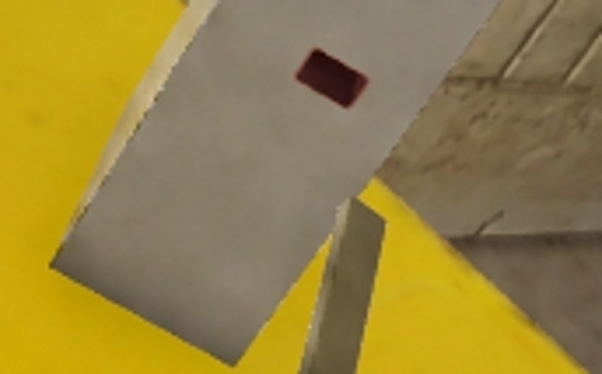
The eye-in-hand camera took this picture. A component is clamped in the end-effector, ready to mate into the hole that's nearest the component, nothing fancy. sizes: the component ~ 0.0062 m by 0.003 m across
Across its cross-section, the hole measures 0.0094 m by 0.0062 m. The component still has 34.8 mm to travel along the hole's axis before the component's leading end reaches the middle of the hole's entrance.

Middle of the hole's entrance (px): [331, 78]
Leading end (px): [363, 213]
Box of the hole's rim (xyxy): [294, 47, 369, 109]
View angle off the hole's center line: 29°
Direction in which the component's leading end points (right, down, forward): [0.14, -0.54, 0.83]
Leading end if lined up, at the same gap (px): [298, 203]
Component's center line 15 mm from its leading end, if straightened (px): [350, 278]
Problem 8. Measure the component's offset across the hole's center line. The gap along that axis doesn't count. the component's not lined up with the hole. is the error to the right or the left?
to the right
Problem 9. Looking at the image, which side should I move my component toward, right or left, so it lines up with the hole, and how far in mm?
Left, 9 mm
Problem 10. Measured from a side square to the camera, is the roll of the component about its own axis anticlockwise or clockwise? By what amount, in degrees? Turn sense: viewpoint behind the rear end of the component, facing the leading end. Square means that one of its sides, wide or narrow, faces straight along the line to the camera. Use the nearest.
Clockwise, 29°
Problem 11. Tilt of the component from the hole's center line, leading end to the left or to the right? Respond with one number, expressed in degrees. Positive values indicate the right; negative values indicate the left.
+1
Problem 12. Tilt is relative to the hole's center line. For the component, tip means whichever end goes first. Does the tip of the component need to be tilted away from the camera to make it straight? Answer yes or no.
yes
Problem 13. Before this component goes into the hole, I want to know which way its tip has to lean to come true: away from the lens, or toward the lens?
Away from the lens
